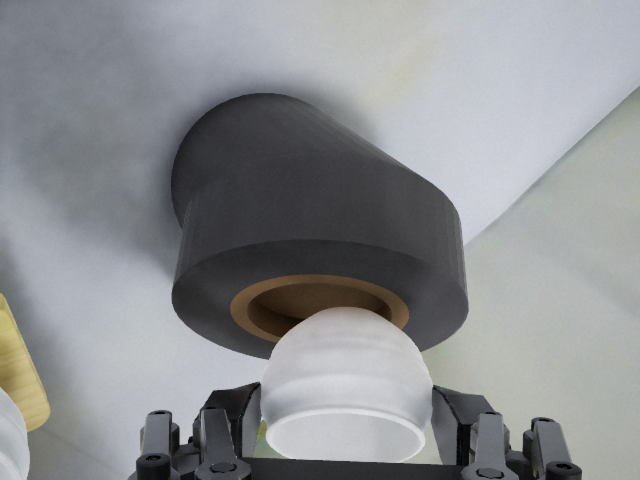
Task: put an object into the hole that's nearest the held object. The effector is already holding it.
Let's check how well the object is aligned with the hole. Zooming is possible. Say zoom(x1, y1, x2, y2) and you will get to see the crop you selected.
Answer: zoom(120, 160, 440, 480)
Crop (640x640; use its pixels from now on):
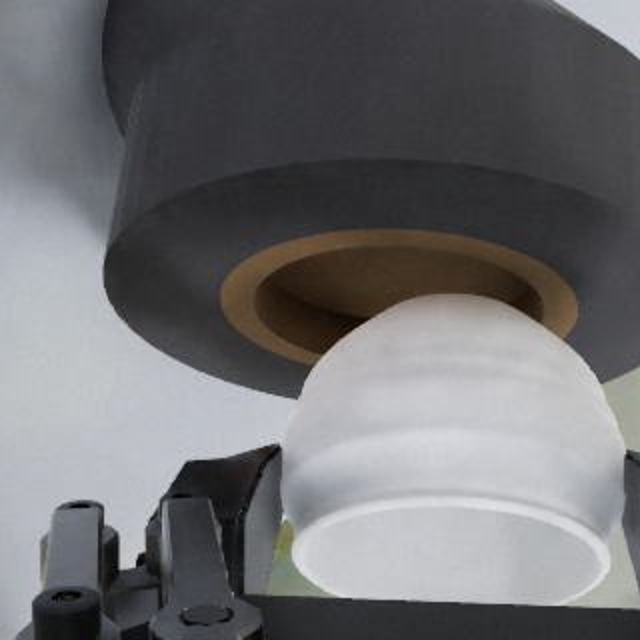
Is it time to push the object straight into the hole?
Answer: No. Tilt the object's tail end 7° away from the viewer, pivoting on its leading end. Shift the object 11 mm to the left. Then slide it straight in.
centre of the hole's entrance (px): [398, 312]
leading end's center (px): [453, 334]
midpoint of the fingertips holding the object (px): [450, 460]
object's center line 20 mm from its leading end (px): [452, 431]
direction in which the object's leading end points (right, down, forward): [0.04, -0.79, 0.62]
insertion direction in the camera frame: [0.04, -0.86, 0.51]
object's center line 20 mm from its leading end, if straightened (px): [452, 436]
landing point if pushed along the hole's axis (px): [454, 312]
